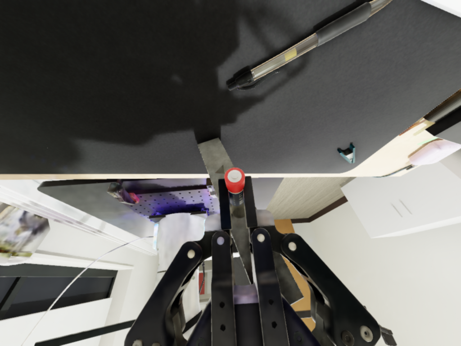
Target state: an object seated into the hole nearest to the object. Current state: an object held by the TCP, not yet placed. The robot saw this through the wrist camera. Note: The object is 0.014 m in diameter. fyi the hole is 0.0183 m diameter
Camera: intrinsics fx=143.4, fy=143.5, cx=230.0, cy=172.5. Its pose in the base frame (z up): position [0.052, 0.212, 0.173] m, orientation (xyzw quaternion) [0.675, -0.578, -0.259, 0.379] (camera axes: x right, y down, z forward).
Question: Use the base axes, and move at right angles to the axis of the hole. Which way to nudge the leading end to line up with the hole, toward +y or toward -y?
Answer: -y
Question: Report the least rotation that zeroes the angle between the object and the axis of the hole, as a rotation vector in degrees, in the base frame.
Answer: [-2, 6, 0]
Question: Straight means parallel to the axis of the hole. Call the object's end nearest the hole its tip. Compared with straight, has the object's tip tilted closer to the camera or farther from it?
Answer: Farther from the camera.
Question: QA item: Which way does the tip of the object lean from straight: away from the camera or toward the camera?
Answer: The tip leans 6.2° away from the camera.
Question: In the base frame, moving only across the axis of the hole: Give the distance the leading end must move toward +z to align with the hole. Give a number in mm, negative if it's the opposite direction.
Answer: 5.4
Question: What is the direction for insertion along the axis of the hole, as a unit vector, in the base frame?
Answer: [-0.96, -0.28, 0.00]
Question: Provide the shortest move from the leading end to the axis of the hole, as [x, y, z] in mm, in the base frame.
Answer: [0.5, -1.8, 5.4]
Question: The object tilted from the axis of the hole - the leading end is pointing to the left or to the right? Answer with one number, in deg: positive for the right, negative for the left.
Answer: -0.5
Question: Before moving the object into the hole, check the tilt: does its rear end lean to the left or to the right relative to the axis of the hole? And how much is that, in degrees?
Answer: 0.5 deg right
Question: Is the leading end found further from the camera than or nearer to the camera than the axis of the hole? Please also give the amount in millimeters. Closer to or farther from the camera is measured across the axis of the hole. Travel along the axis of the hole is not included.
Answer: 5.3 mm further
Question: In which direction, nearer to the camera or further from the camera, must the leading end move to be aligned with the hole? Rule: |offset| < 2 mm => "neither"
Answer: nearer
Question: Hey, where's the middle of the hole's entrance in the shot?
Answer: (239,209)
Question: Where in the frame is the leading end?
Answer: (236,199)
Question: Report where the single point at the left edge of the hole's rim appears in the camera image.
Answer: (230,209)
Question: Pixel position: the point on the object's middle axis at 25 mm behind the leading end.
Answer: (235,189)
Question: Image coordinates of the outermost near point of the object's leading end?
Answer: (237,206)
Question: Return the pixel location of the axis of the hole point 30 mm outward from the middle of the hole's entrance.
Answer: (238,196)
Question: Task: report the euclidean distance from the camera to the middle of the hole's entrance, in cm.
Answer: 15.3 cm
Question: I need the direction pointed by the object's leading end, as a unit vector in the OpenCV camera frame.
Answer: [0.06, 0.48, 0.87]
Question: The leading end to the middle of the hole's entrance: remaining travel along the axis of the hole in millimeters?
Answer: Can't tell exactly at this size: probably 5 to 21 mm. A closer look would settle it.
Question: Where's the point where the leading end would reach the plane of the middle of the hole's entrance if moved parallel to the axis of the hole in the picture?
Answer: (237,204)
